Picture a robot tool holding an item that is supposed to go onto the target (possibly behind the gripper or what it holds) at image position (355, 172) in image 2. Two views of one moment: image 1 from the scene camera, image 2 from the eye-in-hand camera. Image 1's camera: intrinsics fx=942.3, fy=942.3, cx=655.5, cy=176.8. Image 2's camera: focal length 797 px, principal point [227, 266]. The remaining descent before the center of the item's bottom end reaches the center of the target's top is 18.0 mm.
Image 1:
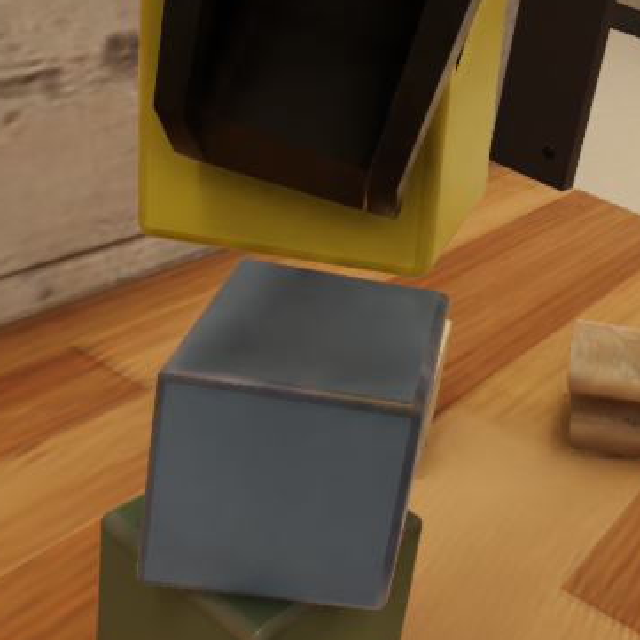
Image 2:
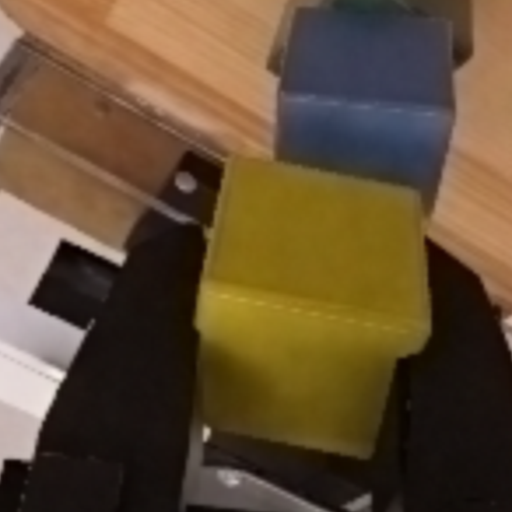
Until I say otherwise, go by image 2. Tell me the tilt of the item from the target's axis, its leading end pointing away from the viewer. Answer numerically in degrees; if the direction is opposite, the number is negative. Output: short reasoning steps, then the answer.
Leading end at [306, 240]
20 mm back along its center line: [296, 332]
If it were straight, that would be at [285, 338]
The difference has a component of 7.6 px toward the viewer
At about 4.3 px/mm, that's 7.6 / 4.3 = 1.8 mm
Its tail end leans asin(1.8 / 20) = 5° that way, so its leading end points away from the viewer
Final answer: 5

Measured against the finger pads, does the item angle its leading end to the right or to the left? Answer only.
right

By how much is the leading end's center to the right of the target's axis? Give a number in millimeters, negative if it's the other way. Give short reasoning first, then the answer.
Leading end at [306, 240], target at [355, 172]
Gap along the axis ≈ 18.0 mm
Pushed straight on, it lands at [321, 168]
Its miss has a component of 34.7 px to the left
Scale that way ≈ 5.79 px/mm
Offset = 34.7 / 5.79 = 6.0 mm
Final answer: -6.0

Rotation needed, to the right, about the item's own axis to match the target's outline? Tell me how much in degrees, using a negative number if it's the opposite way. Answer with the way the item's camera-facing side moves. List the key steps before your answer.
Across its leading end, its midline runs from [217, 223] to [395, 258]
Matched to the target, that would run from [216, 232] to [398, 248]
So it's rolled about 8° to the right
Final answer: -8

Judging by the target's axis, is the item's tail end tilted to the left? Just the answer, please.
no

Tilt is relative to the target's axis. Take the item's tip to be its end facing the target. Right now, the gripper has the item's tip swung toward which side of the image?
Left

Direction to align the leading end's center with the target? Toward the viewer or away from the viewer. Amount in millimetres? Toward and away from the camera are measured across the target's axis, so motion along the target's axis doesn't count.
0.5 mm toward
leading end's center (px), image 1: [331, 215]
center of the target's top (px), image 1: [323, 324]
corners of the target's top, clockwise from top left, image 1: [239, 253], [452, 290], [424, 411], [153, 370]
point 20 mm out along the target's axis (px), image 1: [344, 180]
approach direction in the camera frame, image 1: [-0.24, 0.91, 0.33]
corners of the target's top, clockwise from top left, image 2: [274, 92], [458, 112], [427, 242], [270, 221]
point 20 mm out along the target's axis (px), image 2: [342, 254]
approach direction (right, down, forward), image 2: [0.21, -0.72, 0.66]
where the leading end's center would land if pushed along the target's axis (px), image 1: [312, 350]

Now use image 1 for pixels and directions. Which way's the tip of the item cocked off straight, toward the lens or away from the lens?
Toward

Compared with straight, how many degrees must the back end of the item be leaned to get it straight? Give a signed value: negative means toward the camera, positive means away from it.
-5°

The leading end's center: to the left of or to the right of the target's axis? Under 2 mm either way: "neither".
neither

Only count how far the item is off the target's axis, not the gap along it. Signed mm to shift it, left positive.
-0.8 mm
